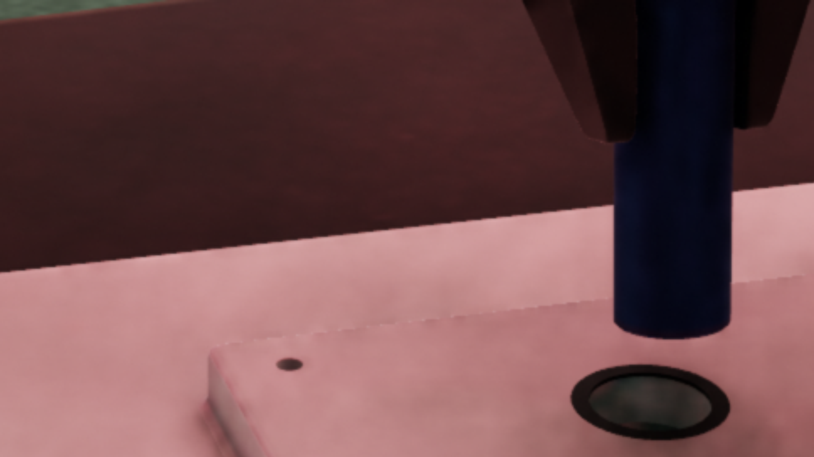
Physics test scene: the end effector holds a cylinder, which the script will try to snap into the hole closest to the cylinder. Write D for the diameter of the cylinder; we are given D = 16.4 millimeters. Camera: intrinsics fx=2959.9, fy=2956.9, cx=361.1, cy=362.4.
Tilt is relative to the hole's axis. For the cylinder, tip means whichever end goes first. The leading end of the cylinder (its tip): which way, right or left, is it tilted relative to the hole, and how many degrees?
Right, 4°
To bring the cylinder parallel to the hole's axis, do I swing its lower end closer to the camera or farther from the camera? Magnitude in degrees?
farther, 9°
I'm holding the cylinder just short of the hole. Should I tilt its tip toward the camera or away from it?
Away from the camera.
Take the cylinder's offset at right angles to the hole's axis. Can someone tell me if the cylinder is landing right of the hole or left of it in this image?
It's landing right of it.
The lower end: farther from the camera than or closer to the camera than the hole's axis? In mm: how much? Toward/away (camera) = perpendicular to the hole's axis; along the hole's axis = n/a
farther, 8.0 mm
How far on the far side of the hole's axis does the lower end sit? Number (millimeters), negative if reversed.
+8.0
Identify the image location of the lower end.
[672, 322]
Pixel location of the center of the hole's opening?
[650, 401]
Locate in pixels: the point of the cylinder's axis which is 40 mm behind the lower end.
[674, 43]
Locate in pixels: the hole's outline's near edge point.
[647, 430]
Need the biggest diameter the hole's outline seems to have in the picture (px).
123 px
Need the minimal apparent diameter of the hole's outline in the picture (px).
58 px
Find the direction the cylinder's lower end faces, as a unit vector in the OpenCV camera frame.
[0.03, 0.95, 0.31]
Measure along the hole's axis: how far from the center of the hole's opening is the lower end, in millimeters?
8.5 mm
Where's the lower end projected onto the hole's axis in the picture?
[654, 347]
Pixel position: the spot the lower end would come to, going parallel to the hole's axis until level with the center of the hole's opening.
[667, 375]
